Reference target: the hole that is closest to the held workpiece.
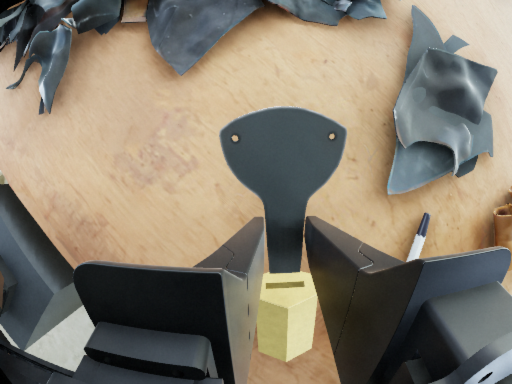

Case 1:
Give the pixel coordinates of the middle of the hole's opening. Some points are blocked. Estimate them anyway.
x=285, y=285
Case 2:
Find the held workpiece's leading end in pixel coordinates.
x=284, y=272
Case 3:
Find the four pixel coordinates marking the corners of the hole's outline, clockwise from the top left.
x=265, y=283, x=303, y=281, x=305, y=286, x=265, y=288
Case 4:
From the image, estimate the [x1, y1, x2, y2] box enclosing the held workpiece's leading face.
[269, 270, 300, 273]
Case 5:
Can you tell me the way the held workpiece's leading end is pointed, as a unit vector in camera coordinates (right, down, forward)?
[0.05, 0.94, 0.35]
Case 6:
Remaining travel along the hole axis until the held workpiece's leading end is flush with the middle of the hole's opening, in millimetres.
11.0 mm
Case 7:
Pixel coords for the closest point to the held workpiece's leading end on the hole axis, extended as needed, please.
x=285, y=267
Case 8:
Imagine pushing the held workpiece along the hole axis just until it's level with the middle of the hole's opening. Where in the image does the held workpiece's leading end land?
x=284, y=290
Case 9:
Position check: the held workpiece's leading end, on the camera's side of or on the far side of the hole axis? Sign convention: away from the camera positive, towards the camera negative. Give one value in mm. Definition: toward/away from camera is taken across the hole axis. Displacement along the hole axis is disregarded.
-4.7
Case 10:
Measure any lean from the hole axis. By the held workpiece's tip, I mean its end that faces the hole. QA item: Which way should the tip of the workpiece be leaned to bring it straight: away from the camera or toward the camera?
The tip should be leaned 3° toward the camera.
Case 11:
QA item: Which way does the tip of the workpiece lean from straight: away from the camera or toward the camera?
The tip leans 3° away from the camera.
